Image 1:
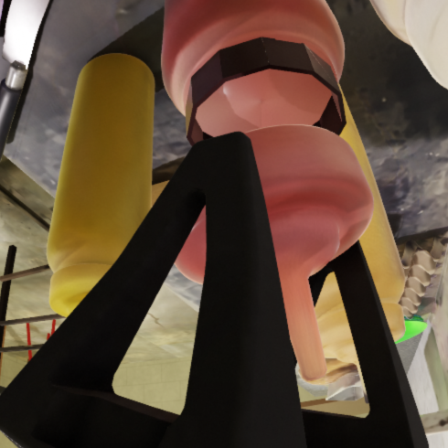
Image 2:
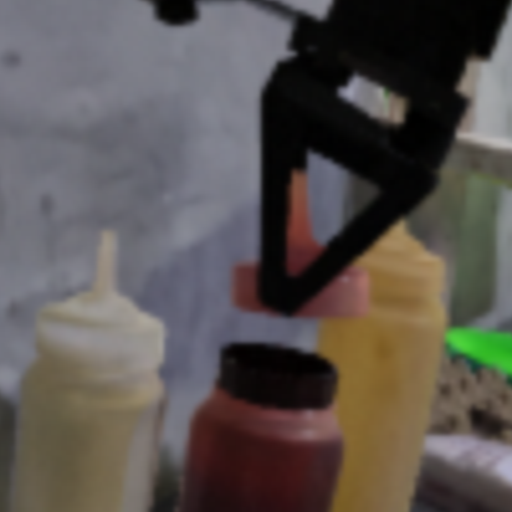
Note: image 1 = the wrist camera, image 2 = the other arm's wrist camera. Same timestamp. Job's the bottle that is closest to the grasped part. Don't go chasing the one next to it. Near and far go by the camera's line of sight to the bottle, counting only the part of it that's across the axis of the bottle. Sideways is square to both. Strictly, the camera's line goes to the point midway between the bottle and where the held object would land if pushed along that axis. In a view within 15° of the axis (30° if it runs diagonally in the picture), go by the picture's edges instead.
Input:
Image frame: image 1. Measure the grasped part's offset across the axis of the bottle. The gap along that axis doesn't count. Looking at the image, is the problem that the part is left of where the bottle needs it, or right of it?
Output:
It's left of it.
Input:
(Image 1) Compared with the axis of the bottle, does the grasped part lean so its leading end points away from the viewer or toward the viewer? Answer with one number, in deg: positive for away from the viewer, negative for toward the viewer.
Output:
1
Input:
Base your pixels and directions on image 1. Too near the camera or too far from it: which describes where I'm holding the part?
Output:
Too far from it.
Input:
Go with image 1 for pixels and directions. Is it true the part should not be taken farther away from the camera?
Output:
Yes
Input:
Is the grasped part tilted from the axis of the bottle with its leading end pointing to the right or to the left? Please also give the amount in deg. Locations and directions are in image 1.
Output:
Left, 7°
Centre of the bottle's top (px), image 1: [268, 129]
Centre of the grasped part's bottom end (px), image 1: [261, 193]
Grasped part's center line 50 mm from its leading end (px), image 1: [309, 363]
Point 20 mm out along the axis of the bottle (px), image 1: [278, 181]
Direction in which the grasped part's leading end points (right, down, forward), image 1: [-0.15, -0.78, 0.60]
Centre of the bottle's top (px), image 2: [278, 358]
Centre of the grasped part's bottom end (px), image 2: [300, 309]
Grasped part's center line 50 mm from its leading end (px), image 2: [300, 181]
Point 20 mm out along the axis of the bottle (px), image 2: [285, 310]
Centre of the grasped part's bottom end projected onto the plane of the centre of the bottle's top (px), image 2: [292, 361]
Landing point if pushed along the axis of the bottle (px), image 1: [252, 137]
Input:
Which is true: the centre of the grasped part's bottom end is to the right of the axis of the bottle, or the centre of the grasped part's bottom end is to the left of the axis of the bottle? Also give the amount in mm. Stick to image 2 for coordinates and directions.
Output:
Right, 5.8 mm
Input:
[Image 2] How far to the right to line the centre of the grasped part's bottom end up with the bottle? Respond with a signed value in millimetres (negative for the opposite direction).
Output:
-5.8
